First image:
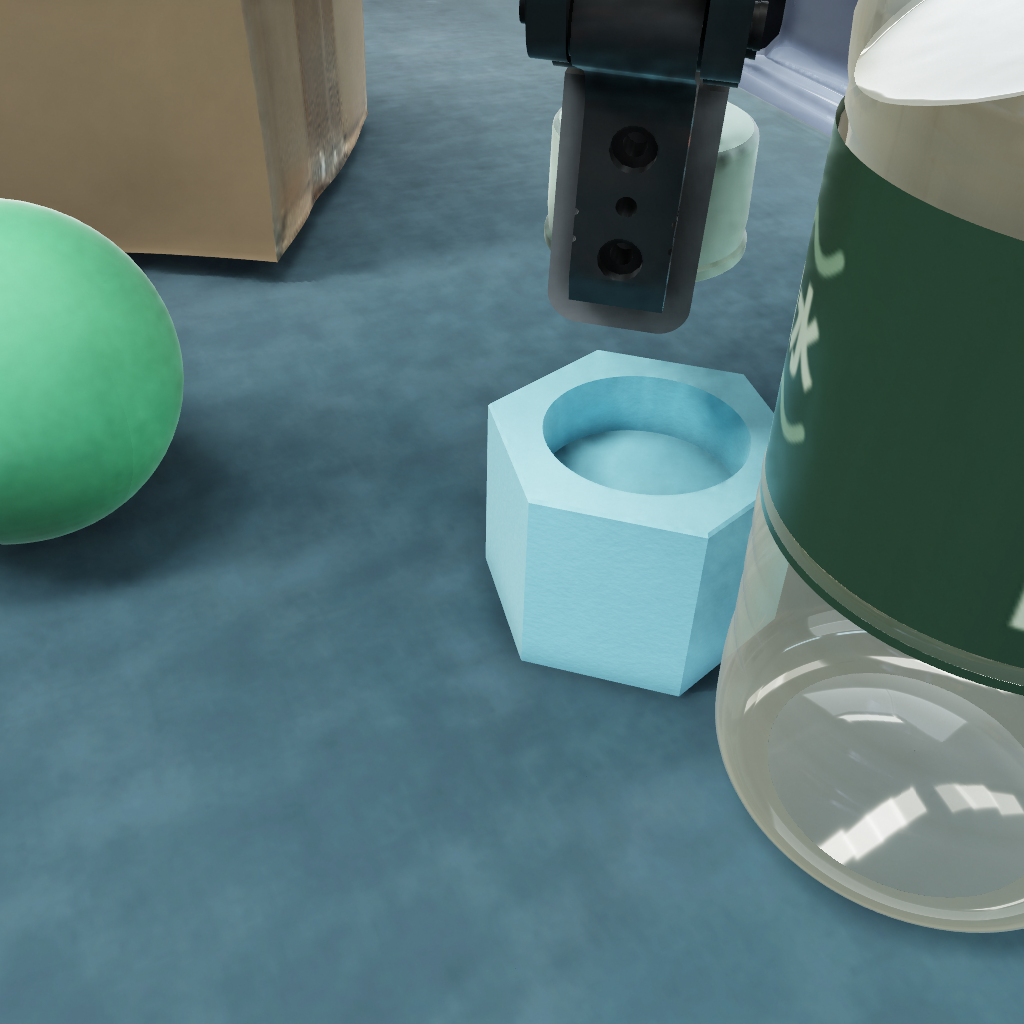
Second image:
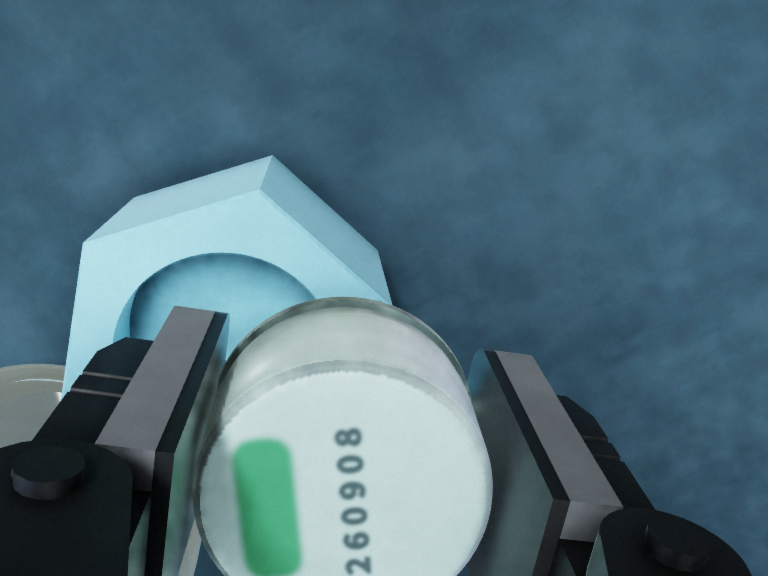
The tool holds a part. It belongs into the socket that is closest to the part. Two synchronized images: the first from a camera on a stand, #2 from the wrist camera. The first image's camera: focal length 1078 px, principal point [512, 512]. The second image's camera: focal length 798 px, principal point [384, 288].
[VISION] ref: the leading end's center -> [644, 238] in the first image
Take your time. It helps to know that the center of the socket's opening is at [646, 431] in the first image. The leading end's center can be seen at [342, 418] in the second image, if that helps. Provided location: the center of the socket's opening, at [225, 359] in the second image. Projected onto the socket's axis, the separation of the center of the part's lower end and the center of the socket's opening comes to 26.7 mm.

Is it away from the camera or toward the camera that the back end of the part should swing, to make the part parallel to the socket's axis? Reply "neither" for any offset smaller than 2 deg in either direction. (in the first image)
neither

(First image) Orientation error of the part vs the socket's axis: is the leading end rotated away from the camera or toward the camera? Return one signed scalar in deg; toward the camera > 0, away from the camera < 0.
-1

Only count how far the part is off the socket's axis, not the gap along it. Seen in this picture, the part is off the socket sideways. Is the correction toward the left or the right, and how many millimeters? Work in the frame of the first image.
Toward the right, 4 mm

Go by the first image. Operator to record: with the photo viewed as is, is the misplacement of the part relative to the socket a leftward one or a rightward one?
Leftward

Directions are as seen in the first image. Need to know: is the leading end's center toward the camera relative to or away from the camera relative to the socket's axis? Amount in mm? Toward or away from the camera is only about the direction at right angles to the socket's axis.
away, 18 mm

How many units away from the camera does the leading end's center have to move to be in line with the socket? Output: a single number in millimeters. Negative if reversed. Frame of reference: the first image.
-18
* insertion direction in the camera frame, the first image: [-0.03, 0.78, 0.63]
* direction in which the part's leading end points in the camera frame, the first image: [-0.02, 0.77, 0.64]
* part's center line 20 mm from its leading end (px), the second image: [344, 503]
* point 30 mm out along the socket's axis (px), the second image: [199, 451]
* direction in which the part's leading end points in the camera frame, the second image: [-0.06, -0.29, 0.95]
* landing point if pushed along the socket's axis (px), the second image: [337, 343]
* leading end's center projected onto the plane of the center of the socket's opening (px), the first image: [628, 374]

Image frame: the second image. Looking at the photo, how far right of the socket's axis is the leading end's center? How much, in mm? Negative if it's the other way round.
+18

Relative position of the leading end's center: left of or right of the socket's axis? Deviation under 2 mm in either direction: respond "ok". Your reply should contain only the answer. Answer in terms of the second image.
right

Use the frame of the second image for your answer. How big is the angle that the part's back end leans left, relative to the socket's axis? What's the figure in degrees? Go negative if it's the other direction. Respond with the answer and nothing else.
+1

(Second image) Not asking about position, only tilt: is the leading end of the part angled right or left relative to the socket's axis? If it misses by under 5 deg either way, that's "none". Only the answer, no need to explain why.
none
